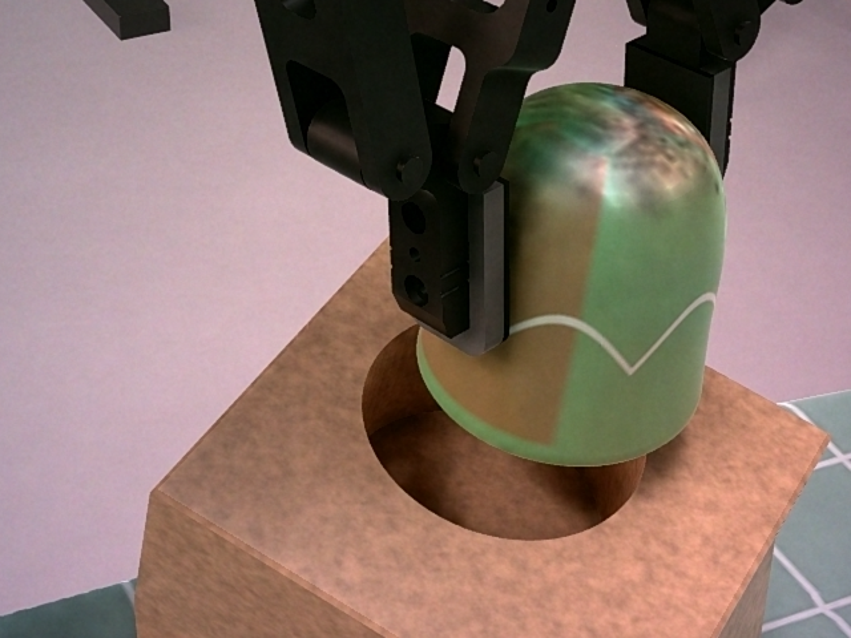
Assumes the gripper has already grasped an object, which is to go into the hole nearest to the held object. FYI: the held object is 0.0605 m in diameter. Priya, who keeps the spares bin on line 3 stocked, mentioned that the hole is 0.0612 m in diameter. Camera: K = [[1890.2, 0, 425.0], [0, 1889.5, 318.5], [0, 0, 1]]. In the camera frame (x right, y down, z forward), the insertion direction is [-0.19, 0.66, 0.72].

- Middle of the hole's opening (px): (505, 420)
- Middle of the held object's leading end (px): (559, 363)
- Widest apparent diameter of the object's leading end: 288 px
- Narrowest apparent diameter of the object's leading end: 194 px
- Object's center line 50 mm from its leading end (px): (597, 176)
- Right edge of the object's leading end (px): (699, 402)
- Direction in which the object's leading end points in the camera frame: [-0.10, 0.74, 0.67]
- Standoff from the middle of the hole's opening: 9.0 mm
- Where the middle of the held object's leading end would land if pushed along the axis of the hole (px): (548, 391)
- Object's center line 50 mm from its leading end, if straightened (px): (622, 195)

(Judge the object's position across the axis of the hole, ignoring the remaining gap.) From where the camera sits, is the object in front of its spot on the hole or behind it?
behind

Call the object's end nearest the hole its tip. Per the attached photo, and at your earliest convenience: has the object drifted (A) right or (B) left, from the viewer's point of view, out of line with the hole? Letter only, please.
A

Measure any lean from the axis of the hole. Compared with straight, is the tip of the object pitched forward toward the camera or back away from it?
The tip is pitched forward toward the camera.

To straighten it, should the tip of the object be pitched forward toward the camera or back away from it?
The tip should be pitched back away from the camera.

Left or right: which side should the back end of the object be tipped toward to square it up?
Right
